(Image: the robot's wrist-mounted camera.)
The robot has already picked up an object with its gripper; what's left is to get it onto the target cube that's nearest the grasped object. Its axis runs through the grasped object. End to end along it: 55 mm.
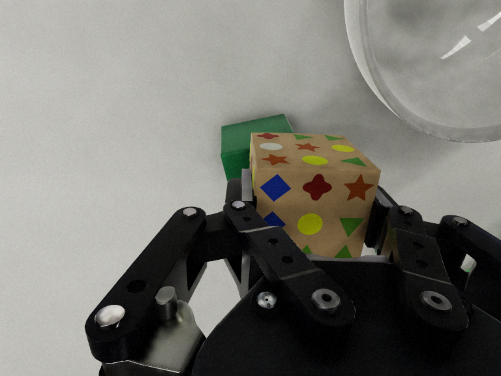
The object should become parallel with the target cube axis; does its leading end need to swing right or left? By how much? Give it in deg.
1° left
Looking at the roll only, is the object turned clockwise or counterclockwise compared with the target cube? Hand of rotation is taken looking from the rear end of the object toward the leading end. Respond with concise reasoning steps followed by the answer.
Across its leading end, its midline runs from [249, 173] to [335, 176]
Matched to the target cube, that would run from [250, 183] to [336, 167]
So it's rolled about 13° clockwise
So: Clockwise
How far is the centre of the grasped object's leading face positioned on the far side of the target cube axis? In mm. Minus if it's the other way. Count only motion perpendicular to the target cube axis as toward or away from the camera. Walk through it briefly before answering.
Leading end at [292, 175], target cube at [265, 180]
Gap along the axis ≈ 9.9 mm
Pushed straight on, it lands at [289, 167]
Its miss has a component of 5.4 px to the near side
Scale that way ≈ 1.33 px/mm
Offset = 5.4 / 1.33 = 4.1 mm
So: -4.1
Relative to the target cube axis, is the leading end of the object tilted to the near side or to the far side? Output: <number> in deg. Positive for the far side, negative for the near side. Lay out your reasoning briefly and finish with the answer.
If it were straight, the object would be seen about 32° from end-on
It's seen about 25° from end-on
Its rear end leans 32 - 25 = 7° to the near side, so its leading end points to the far side
So: +7
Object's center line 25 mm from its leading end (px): [299, 193]
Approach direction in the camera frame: [-0.07, -0.53, 0.85]
